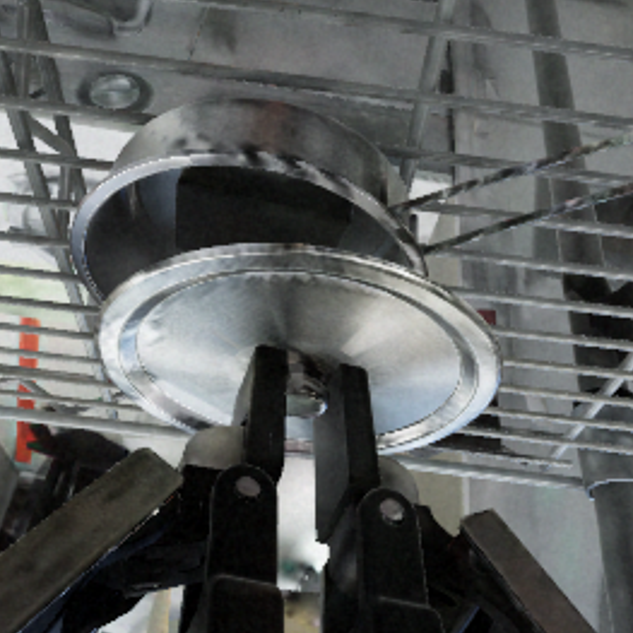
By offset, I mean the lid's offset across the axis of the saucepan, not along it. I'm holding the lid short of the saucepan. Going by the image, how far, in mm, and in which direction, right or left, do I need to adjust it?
17 mm, left

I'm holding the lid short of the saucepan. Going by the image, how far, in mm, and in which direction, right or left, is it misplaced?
17 mm, right

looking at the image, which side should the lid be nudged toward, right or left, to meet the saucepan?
left

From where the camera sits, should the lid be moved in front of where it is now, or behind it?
behind
